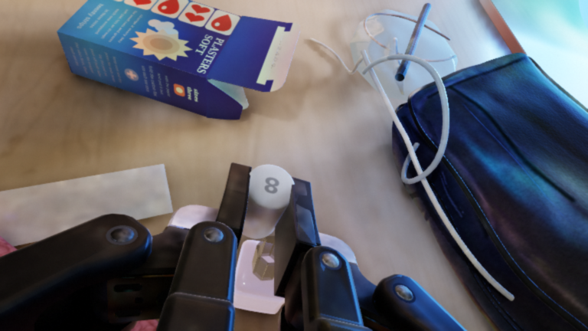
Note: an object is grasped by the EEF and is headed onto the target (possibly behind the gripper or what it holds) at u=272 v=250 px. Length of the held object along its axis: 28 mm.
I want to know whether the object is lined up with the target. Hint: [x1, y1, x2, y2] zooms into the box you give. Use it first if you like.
[210, 150, 360, 300]
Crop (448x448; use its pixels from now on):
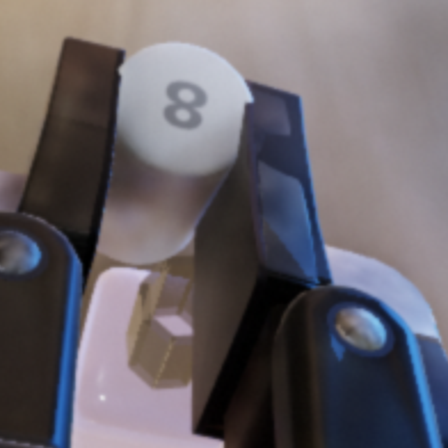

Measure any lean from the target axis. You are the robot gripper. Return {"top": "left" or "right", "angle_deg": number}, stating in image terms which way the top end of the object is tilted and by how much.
{"top": "right", "angle_deg": 6}

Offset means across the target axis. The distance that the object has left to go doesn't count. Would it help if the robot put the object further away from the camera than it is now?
No

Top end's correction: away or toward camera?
toward

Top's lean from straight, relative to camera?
2° away from the camera.

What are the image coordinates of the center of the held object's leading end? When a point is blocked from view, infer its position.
(136, 201)

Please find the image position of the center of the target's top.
(186, 299)

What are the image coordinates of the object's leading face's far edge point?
(154, 145)

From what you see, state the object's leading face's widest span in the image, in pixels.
133 px

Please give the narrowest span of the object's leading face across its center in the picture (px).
121 px

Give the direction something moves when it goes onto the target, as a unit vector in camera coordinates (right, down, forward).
[-0.18, 0.52, 0.84]

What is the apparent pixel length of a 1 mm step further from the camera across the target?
7.0

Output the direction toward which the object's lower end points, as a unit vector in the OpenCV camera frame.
[-0.29, 0.52, 0.81]

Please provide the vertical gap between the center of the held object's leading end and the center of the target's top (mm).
10.6 mm

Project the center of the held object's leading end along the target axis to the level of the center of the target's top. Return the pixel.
(130, 230)

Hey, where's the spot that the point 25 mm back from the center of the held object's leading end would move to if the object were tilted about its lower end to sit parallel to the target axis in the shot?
(154, 115)

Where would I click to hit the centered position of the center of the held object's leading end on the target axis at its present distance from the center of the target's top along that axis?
(196, 273)
